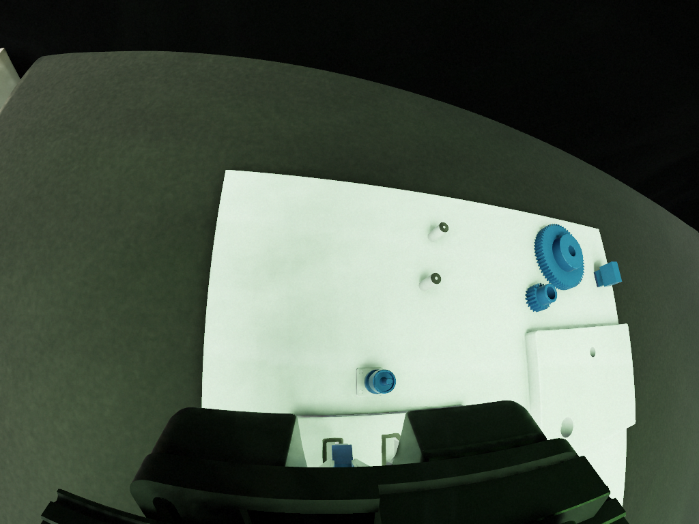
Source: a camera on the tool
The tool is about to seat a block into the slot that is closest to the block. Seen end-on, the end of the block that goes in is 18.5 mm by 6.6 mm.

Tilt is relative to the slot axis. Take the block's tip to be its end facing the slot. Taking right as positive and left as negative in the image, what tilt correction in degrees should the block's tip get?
-12°
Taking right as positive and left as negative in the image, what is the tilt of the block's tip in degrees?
12°
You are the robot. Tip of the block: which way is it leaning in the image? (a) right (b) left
a
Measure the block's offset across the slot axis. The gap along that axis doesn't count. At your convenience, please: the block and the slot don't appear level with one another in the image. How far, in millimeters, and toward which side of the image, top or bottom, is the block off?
Toward the top, 3.8 mm
